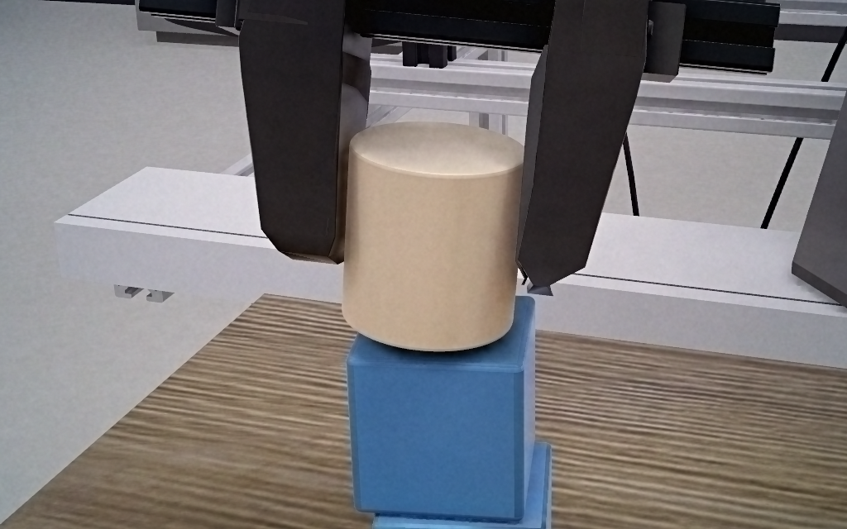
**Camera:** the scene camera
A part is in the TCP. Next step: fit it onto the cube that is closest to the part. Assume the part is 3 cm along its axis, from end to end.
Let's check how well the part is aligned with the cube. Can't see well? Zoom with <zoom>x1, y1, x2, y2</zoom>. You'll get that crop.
<zoom>160, 30, 600, 470</zoom>
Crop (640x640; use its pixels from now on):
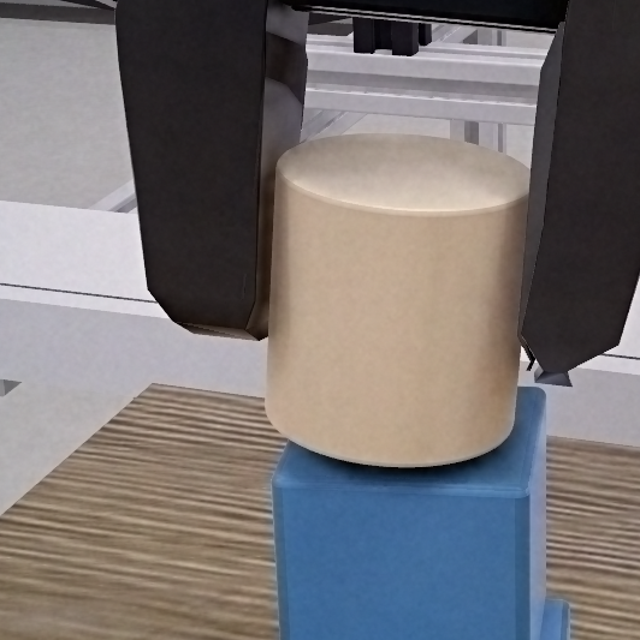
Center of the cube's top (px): [413, 429]
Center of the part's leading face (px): [389, 415]
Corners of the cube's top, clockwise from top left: [312, 375], [548, 383], [529, 489], [265, 478]
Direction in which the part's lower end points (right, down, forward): [-0.06, 0.93, 0.37]
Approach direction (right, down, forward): [0.03, 0.92, 0.39]
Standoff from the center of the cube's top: 3 mm
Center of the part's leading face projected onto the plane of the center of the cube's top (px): [390, 439]
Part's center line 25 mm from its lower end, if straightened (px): [382, 210]
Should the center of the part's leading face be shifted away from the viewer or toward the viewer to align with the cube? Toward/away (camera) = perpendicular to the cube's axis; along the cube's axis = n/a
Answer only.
Away
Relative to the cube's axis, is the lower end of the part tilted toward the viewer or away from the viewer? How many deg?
Toward, 1°
